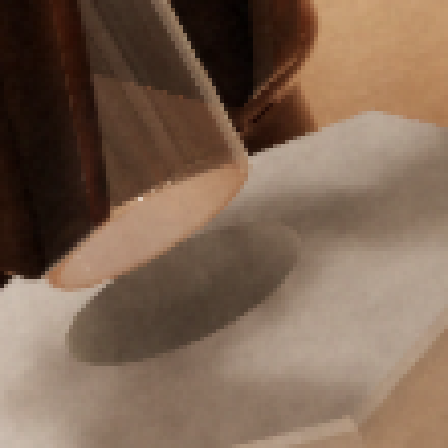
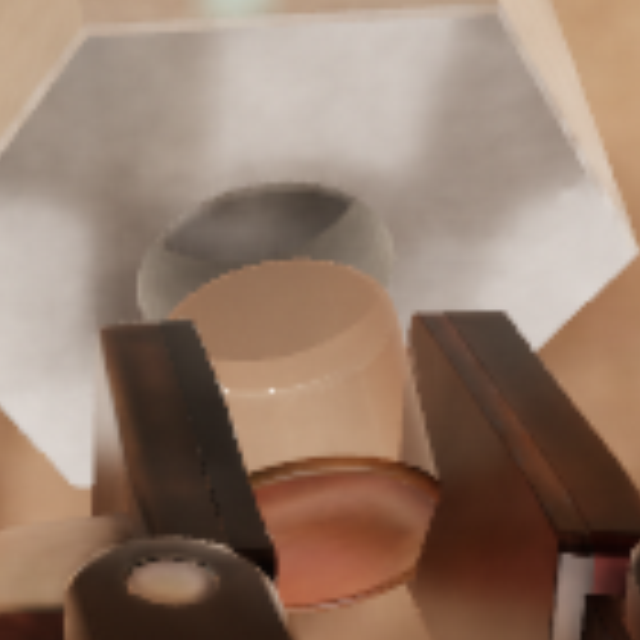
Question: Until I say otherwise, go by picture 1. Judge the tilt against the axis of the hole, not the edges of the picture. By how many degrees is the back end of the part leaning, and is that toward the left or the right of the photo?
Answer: 5°, toward the left.

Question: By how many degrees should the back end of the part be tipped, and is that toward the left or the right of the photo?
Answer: 5°, toward the right.

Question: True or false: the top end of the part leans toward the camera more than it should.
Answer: False
